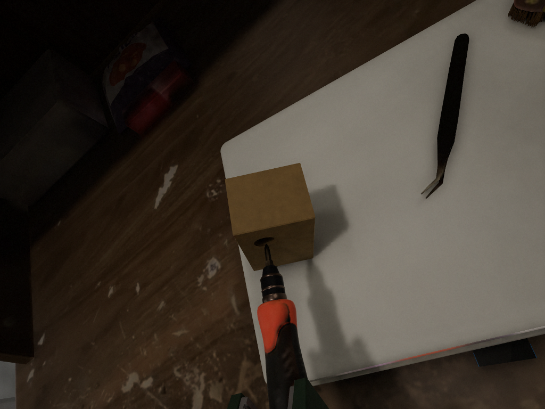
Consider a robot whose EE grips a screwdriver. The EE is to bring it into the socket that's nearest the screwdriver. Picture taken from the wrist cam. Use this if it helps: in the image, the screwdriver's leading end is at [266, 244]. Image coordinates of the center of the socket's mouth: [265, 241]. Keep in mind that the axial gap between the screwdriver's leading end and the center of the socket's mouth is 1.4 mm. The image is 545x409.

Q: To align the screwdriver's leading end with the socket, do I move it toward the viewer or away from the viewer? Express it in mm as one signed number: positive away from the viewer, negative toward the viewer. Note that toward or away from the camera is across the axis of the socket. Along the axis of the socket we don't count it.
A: 0
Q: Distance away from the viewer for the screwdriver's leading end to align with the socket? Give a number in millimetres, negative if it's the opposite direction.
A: 0
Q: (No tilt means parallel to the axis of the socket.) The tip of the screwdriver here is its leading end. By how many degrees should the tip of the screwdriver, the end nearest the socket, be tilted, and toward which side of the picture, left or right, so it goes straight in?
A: 2° to the left
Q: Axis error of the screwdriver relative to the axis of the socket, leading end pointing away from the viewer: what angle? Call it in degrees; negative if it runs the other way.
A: 5
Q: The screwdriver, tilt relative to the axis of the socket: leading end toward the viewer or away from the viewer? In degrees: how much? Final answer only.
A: 5 degrees away
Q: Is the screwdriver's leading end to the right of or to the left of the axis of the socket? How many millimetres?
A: 0 mm
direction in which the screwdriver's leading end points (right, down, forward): [-0.15, -0.84, 0.53]
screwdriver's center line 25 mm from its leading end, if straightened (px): [275, 292]
